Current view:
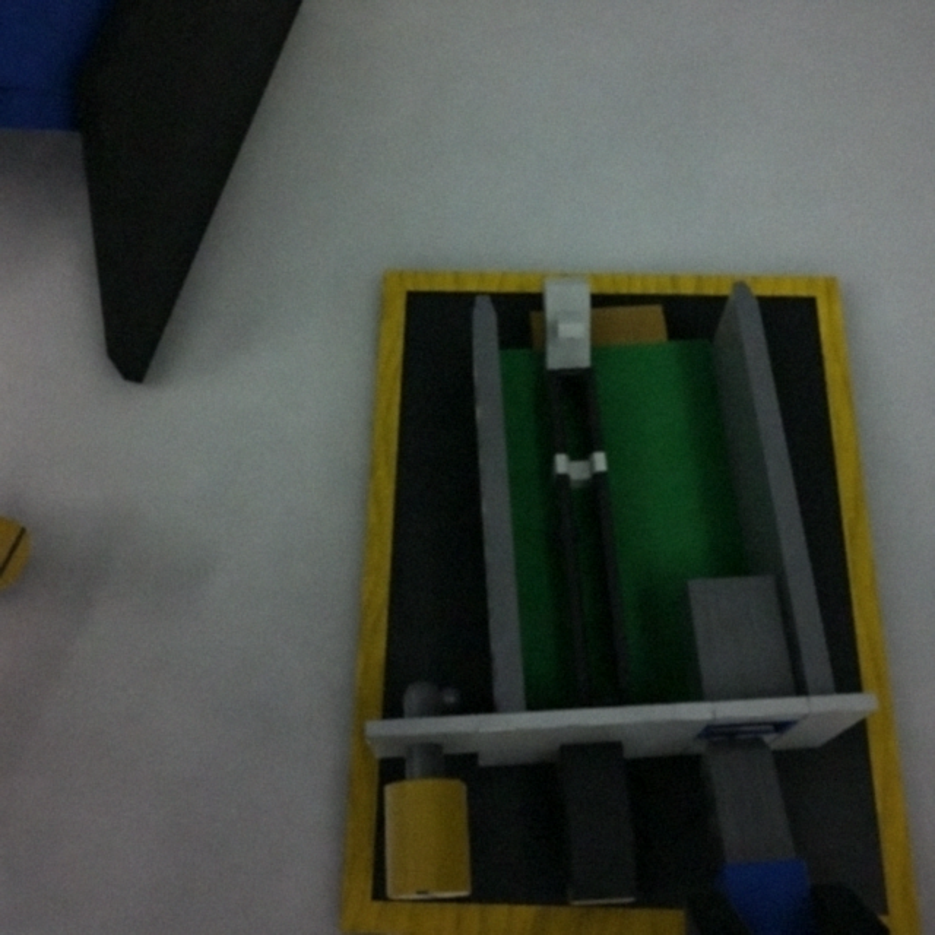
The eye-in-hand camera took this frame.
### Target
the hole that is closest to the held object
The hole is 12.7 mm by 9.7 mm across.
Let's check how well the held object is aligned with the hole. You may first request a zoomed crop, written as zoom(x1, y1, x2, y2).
zoom(550, 625, 860, 935)
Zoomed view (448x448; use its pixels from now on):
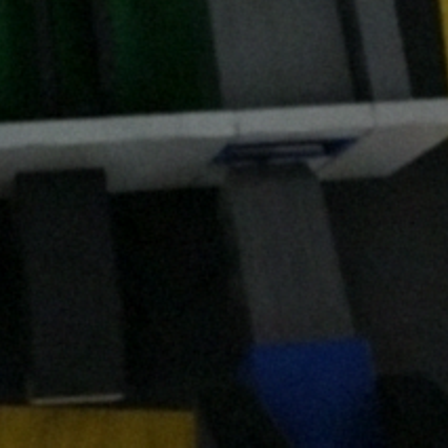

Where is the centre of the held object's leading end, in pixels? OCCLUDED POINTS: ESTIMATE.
(262, 171)

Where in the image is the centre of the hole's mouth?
(283, 150)

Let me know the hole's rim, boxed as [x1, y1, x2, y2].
[225, 139, 345, 161]

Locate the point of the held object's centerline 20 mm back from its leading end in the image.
(294, 329)

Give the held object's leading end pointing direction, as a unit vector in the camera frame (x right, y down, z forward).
[-0.05, -0.81, 0.58]

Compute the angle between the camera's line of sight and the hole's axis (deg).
80

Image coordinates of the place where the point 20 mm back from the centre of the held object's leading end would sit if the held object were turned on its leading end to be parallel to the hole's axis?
(287, 334)

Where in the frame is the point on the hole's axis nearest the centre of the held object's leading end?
(286, 169)

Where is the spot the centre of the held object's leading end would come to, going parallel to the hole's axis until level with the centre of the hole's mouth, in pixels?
(259, 153)

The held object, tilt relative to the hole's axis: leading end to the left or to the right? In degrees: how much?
2 degrees left

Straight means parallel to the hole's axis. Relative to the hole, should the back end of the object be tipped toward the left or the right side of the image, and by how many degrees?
Toward the left side, 2 degrees

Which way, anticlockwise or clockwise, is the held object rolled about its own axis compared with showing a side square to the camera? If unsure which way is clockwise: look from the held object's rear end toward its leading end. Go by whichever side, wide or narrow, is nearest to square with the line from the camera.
clockwise

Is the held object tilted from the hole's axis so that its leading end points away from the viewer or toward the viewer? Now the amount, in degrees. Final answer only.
10 degrees away

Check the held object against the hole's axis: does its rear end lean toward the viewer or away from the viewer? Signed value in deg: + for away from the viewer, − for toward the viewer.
-10

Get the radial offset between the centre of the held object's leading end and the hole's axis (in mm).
3.1
